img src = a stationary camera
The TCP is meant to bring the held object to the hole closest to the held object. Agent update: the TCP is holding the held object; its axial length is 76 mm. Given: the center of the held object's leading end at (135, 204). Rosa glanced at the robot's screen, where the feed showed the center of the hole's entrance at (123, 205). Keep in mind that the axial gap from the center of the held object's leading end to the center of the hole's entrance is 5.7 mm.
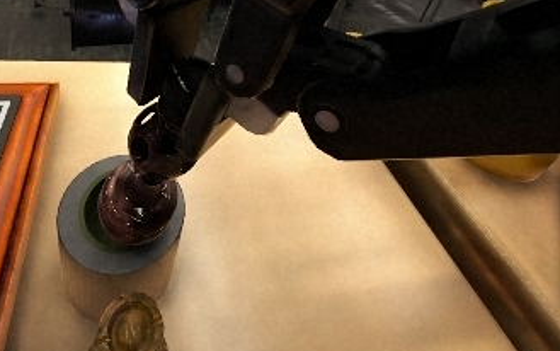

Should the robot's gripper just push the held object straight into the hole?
No. Swing the held object's top 9.0 deg to the left and 6.3 deg further from the camera, pivoting on its lower end. Shift the held object 4.7 mm to the left and 3.1 mm further from the camera. Then push it straight in.
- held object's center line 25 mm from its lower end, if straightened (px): (139, 164)
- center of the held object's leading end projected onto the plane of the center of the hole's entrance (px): (134, 212)
